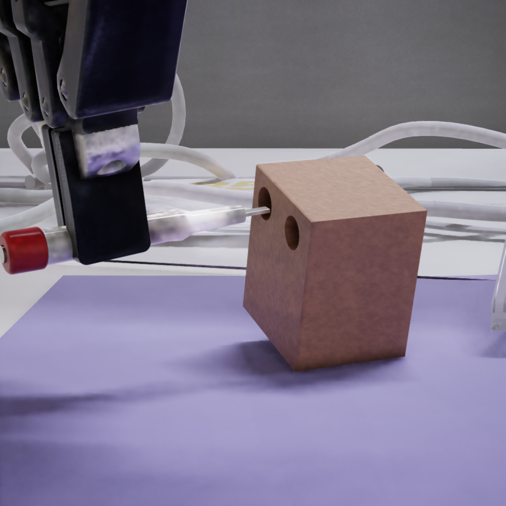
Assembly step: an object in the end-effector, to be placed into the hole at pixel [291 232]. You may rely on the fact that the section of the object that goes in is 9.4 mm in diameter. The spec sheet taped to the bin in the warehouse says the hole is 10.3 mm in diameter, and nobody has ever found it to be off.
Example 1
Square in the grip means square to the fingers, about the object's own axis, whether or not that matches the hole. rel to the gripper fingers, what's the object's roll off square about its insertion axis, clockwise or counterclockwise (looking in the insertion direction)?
clockwise
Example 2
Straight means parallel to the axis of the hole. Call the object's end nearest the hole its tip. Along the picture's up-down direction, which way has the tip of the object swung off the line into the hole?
Upward
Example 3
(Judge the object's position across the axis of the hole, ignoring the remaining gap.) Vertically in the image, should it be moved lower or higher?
Lower
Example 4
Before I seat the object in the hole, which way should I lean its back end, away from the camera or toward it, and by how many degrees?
Away from the camera, by 2 degrees.
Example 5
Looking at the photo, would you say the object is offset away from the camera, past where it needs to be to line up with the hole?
Yes
